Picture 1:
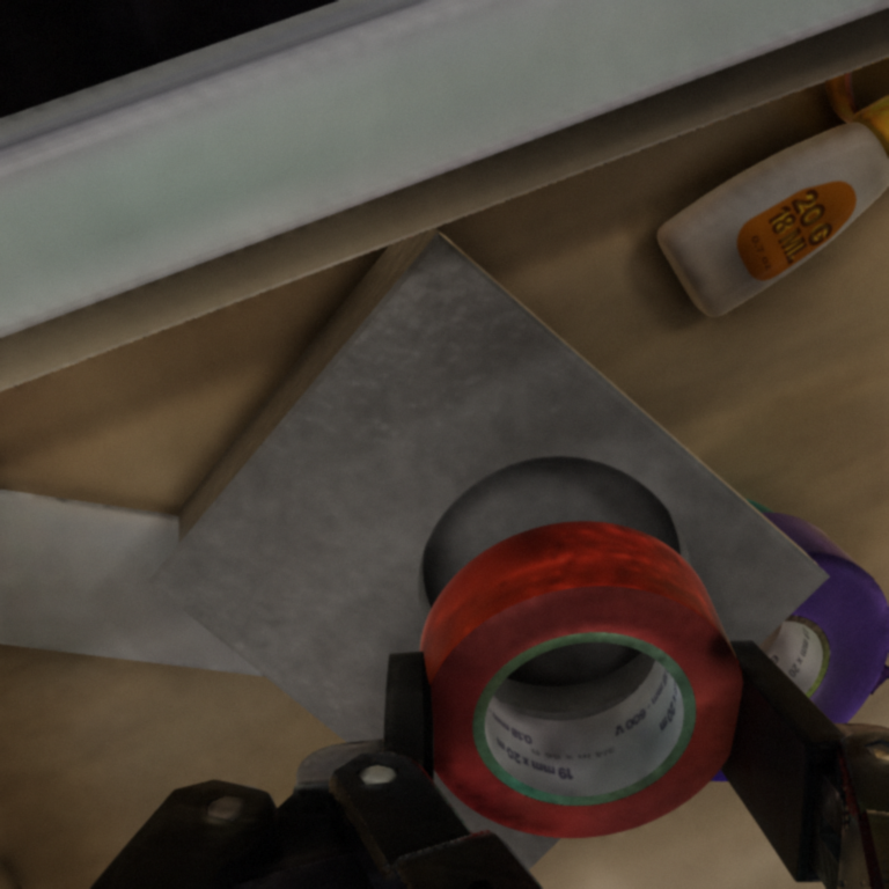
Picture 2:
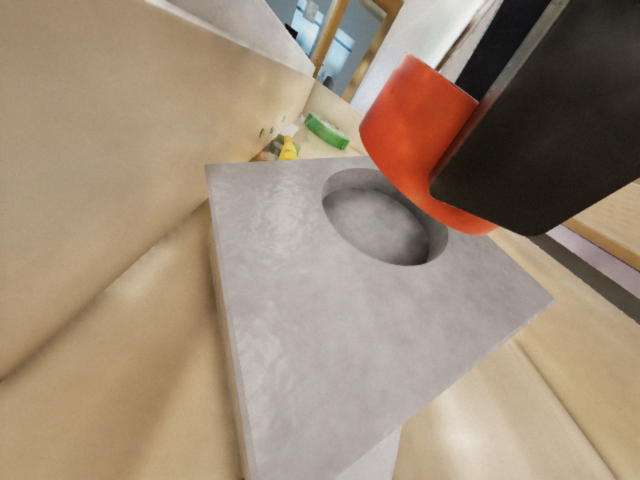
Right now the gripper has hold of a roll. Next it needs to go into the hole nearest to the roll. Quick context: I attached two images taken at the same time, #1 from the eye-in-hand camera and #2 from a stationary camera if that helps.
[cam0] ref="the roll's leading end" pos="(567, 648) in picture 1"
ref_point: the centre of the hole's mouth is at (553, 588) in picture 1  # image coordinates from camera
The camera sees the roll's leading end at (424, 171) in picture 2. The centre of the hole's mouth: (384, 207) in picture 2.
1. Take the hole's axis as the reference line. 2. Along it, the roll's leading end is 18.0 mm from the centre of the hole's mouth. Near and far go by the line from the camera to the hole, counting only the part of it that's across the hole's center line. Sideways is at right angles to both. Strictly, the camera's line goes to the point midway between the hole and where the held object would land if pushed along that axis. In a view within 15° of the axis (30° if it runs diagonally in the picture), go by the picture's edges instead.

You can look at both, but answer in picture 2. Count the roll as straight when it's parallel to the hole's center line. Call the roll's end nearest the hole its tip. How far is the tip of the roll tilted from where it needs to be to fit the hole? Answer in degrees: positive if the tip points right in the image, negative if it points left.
-11°

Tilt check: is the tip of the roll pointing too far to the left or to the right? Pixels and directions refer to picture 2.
left
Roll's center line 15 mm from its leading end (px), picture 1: (582, 703)
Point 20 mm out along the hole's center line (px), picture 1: (559, 627)
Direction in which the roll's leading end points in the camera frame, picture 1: [-0.04, -0.40, 0.91]
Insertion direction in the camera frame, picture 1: [0.06, -0.20, 0.98]
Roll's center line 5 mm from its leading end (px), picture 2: (437, 158)
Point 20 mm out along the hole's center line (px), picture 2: (413, 162)
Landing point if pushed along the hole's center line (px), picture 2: (396, 210)
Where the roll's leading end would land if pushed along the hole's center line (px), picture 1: (561, 610)

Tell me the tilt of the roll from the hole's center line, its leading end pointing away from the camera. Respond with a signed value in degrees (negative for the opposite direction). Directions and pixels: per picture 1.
-13
